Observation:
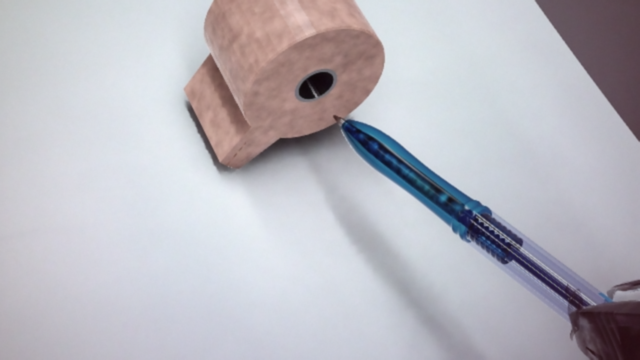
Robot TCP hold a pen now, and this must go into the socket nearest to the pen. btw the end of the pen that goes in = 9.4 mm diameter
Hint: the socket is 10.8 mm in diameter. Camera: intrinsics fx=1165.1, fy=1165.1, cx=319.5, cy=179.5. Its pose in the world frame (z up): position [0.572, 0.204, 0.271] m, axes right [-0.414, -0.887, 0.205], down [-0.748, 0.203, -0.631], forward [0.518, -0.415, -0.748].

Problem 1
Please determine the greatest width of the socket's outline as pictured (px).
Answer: 38
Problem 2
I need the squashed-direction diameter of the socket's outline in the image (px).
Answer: 22
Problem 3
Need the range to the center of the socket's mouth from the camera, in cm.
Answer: 33.1 cm
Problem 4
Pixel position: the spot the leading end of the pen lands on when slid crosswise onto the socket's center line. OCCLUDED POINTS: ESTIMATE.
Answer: (333, 115)
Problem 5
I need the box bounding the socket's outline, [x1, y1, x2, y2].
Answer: [298, 71, 333, 99]
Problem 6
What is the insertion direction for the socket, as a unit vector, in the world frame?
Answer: [1.00, 0.00, 0.00]
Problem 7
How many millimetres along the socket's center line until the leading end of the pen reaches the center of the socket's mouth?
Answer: 12 mm
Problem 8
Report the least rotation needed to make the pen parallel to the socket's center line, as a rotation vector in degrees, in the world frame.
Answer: [0, -13, -13]
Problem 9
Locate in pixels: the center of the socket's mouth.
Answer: (316, 85)
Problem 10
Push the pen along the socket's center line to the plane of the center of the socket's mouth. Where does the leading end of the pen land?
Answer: (316, 86)
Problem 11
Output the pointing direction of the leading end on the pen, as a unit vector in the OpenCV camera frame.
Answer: [-0.64, -0.52, 0.57]
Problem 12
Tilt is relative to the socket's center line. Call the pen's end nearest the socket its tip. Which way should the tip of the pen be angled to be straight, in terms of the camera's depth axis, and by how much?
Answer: Toward the camera, 4°
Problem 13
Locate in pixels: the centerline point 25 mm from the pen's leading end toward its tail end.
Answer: (394, 162)
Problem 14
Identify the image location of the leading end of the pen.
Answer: (333, 115)
